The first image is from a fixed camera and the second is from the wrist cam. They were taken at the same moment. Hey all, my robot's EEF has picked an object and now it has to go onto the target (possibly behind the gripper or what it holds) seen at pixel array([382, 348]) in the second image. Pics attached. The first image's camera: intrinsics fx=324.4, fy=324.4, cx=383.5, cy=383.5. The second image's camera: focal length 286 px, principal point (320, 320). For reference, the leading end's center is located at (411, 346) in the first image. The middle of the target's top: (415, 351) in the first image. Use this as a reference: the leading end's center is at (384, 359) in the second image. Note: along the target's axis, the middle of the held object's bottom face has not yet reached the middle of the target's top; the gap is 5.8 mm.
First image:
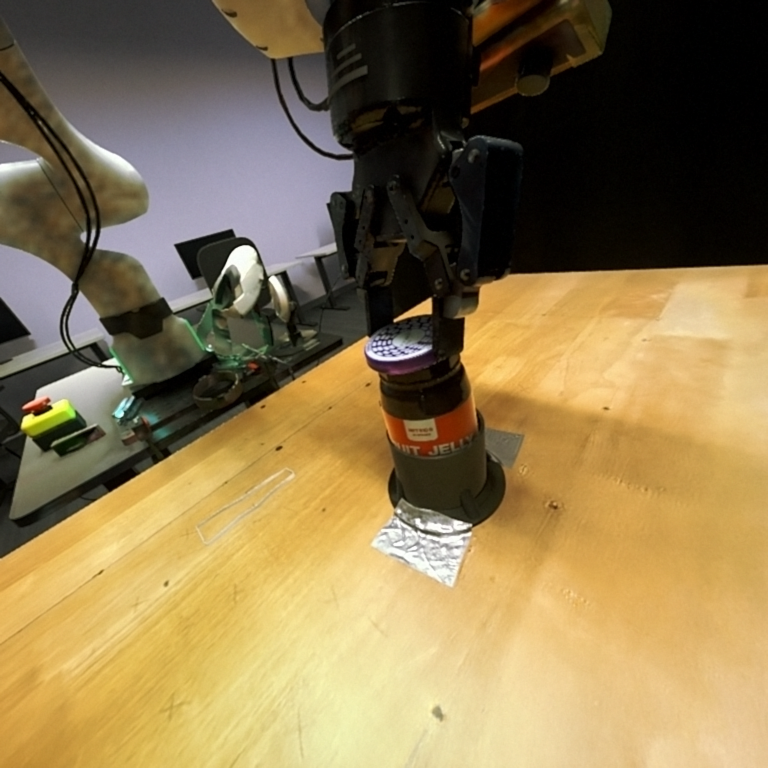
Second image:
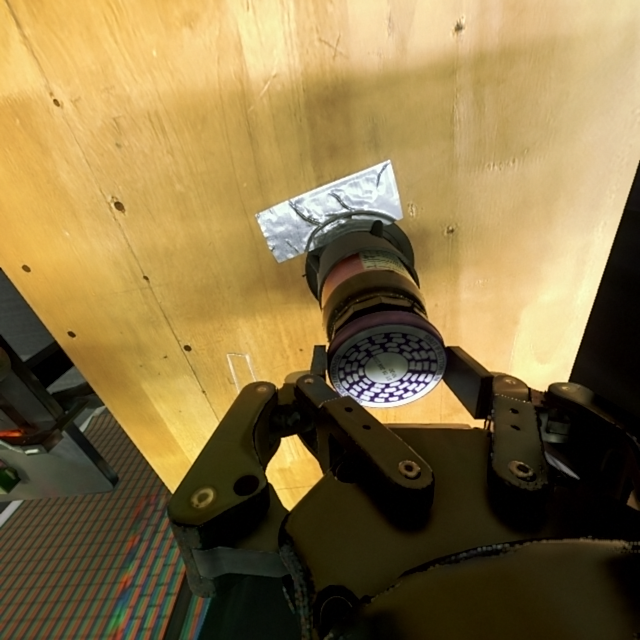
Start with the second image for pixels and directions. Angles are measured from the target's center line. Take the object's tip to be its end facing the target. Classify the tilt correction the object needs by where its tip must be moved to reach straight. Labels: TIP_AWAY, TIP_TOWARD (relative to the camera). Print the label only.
TIP_AWAY
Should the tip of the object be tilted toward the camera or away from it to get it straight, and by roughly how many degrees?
Away from the camera, 5.0°
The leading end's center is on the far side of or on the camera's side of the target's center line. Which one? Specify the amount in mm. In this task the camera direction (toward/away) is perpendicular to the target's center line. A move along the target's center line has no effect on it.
3.3 mm to the far side
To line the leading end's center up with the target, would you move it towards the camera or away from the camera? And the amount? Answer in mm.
3.3 mm towards
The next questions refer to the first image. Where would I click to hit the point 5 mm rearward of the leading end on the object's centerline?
(409, 340)
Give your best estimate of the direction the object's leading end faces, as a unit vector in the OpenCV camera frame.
[0.31, 0.79, 0.52]
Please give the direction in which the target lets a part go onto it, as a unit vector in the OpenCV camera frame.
[0.24, 0.84, 0.48]
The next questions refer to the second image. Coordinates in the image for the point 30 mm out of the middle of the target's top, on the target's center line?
(392, 384)
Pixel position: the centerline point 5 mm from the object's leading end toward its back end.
(385, 365)
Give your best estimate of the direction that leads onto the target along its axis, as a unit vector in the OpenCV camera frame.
[0.02, -0.50, 0.87]
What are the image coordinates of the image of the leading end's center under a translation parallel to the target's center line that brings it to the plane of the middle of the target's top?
(382, 353)
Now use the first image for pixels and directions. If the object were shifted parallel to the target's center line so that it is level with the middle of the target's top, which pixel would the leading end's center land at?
(412, 354)
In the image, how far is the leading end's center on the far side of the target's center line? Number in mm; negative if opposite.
-2.3
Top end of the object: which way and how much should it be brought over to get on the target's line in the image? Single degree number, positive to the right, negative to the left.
3.9°
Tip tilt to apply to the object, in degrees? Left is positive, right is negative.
+3.9°
